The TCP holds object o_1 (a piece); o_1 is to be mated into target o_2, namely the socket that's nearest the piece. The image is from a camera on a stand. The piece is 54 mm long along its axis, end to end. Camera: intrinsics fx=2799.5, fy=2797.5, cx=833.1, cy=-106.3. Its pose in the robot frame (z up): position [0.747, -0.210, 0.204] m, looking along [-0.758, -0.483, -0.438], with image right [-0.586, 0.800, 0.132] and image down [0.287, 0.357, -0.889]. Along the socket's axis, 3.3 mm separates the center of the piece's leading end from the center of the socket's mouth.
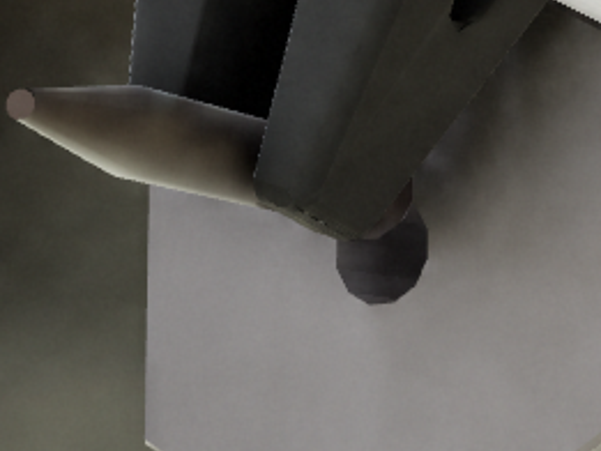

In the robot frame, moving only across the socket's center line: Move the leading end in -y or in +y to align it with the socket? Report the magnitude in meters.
+y, 0.0004 m

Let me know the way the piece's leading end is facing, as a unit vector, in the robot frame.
[-0.78, -0.26, -0.57]

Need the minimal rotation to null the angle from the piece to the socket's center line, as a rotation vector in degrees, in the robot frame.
[8, 6, -13]

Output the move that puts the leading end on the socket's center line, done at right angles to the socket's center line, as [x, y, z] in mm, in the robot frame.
[2.0, 0.4, -3.4]

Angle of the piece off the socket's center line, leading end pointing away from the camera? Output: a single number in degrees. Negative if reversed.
+16

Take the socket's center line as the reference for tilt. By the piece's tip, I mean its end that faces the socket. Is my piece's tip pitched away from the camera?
Yes.

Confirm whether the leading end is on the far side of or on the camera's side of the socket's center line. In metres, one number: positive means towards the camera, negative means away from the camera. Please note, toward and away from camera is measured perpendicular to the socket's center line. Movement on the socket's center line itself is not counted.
+0.0007

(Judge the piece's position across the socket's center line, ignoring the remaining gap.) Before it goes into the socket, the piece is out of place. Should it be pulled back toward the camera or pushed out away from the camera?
Pushed out

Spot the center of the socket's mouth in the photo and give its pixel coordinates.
(381, 248)

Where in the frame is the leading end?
(373, 191)

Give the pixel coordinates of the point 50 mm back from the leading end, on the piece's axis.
(55, 111)

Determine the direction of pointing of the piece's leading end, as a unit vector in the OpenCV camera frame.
[0.18, 0.19, 0.97]

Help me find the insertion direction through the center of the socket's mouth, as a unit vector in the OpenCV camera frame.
[0.44, 0.20, 0.88]

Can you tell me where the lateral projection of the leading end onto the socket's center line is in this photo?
(354, 244)

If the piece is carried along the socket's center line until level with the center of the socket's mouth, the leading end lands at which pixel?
(400, 196)
